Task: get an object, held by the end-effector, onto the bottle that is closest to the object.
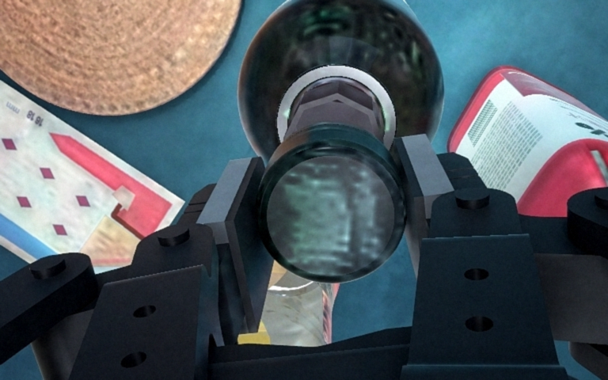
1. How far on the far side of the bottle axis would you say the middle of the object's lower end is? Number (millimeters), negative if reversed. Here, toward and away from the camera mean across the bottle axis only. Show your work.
Leading end at (331, 187), bottle at (333, 143)
Gap along the axis ≈ 17.9 mm
Pushed straight on, it lands at (334, 161)
Its miss has a component of 18.5 px away from the camera
Scale that way ≈ 3.99 px/mm
Offset = 18.5 / 3.99 = 4.6 mm
Final answer: 4.6
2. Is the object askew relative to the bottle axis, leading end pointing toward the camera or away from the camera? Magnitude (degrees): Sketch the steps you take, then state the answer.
Leading end at (331, 187)
10 mm back along its center line: (331, 202)
If it were straight, that would be at (329, 205)
The difference has a component of 2.7 px toward the camera
At about 4.63 px/mm, that's 2.7 / 4.63 = 0.6 mm
Its rear end leans asin(0.6 / 10) = 3° that way, so its leading end points away from the camera
Final answer: away, 3°
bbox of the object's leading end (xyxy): [264, 121, 399, 250]
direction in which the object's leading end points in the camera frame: [0.05, -0.30, 0.95]
